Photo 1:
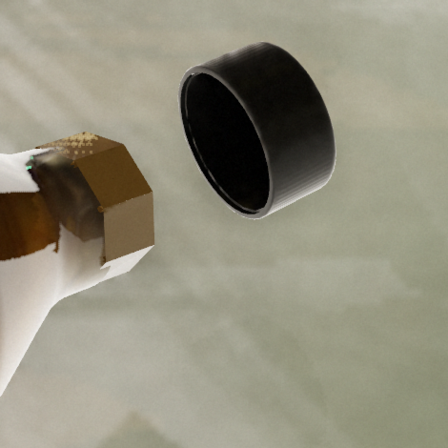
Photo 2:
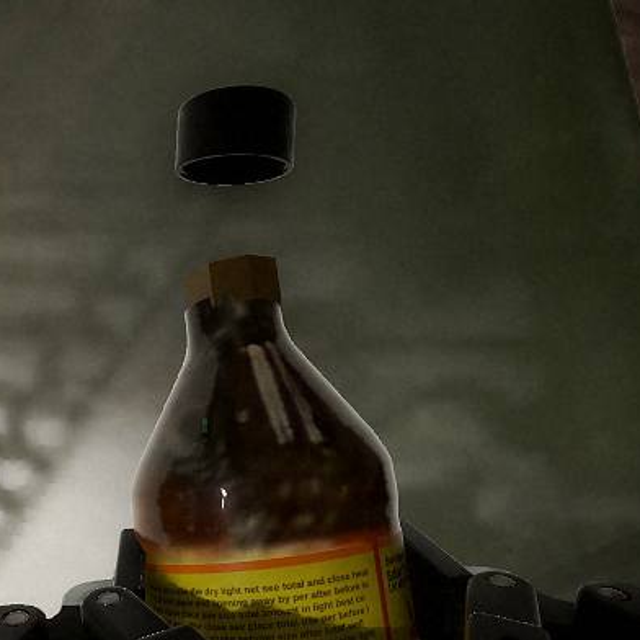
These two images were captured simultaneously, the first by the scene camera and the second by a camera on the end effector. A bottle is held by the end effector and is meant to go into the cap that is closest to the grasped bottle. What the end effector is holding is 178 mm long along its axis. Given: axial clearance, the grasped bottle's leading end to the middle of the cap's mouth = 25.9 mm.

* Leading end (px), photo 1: (108, 201)
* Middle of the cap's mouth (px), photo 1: (225, 144)
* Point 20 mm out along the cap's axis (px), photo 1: (133, 185)
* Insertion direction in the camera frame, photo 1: [0.77, -0.40, 0.50]
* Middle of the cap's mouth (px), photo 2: (233, 170)
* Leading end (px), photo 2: (231, 273)
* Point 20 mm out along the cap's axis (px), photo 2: (229, 250)
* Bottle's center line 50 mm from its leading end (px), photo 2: (257, 452)
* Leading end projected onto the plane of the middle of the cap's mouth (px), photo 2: (235, 170)
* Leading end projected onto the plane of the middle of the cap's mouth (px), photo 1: (228, 147)

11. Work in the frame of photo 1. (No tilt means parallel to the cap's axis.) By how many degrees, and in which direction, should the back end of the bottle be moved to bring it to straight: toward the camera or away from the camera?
16.2°, away from the camera
